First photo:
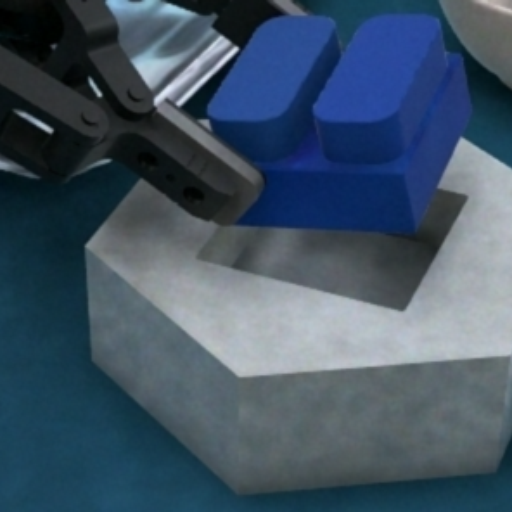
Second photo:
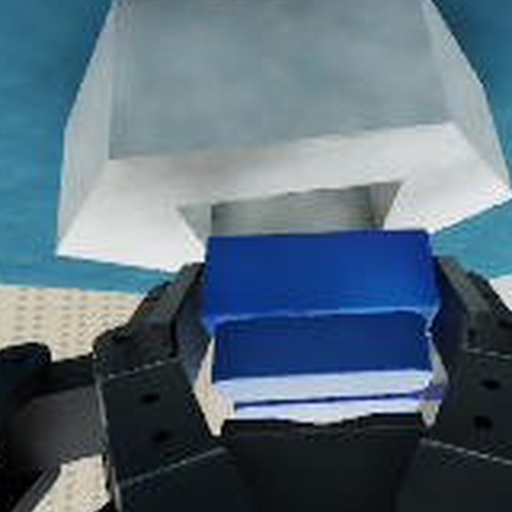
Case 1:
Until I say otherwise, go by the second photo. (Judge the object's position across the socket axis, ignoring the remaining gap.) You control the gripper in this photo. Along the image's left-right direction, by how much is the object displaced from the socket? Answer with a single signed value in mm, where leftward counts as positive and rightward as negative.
-6.4 mm

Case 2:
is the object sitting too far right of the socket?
yes

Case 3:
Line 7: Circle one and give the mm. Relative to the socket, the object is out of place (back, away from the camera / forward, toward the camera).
Back, away from the camera, 0.9 mm

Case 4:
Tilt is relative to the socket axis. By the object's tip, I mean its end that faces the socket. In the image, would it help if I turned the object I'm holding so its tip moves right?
No

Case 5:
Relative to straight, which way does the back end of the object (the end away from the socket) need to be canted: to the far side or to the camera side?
Far side

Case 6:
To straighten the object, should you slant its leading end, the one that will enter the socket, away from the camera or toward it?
toward
